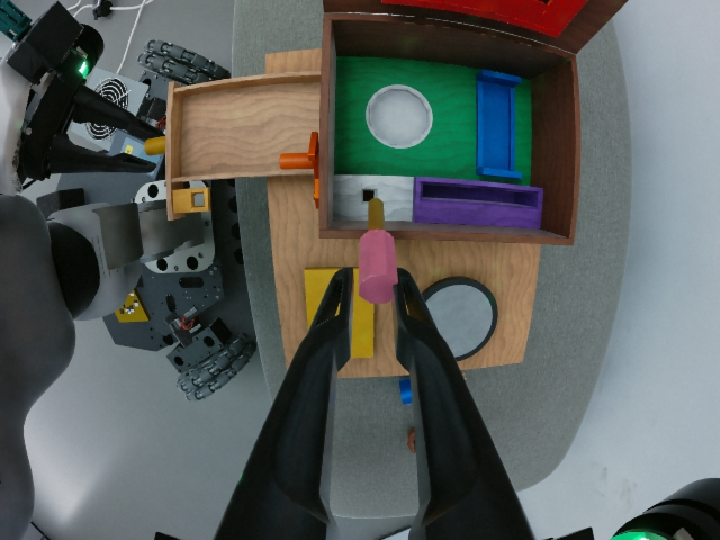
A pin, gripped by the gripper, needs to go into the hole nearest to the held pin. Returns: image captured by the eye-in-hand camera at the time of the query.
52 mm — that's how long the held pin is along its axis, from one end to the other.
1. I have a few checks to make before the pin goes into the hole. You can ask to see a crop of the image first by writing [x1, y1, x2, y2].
[310, 130, 430, 250]
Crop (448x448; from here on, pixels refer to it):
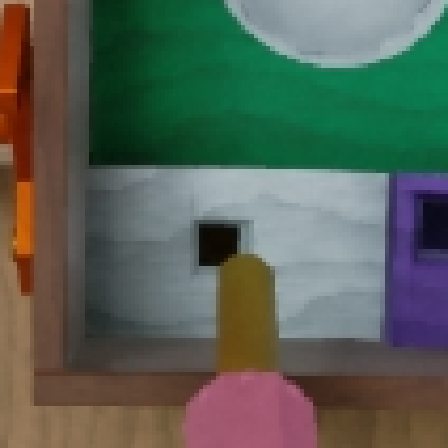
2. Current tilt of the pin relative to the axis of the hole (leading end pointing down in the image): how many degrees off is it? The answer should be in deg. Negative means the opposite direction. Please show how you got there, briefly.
Leading end at (245,266)
30 mm back along its center line: (249,427)
If it were straight, that would be at (270,285)
The difference has a component of 145.8 px down in the image
At about 11.47 px/mm, that's 145.8 / 11.47 = 12.7 mm
Its tail end leans asin(12.7 / 30) = 25° that way, so its leading end points up in the image
Final answer: -25
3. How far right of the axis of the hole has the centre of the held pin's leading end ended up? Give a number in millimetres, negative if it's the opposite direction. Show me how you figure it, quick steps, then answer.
Leading end at (245,266), hole at (222,249)
Gap along the axis ≈ 42.9 mm
Pushed straight in, it lands at (223,249)
Its miss has a component of 0.7 px right
Scale that way ≈ 6.91 px/mm
Offset = 0.7 / 6.91 = 0.1 mm
Final answer: 0.1
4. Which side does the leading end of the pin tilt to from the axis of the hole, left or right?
right
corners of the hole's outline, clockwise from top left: (194,221), (251,222), (250,278), (194,277)
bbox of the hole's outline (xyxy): [194, 221, 251, 278]
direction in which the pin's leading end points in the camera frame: [0.03, -0.65, 0.76]
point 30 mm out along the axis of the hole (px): (236,260)
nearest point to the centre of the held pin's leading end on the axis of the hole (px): (244,266)
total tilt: 25 deg
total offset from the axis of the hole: 0.1 mm
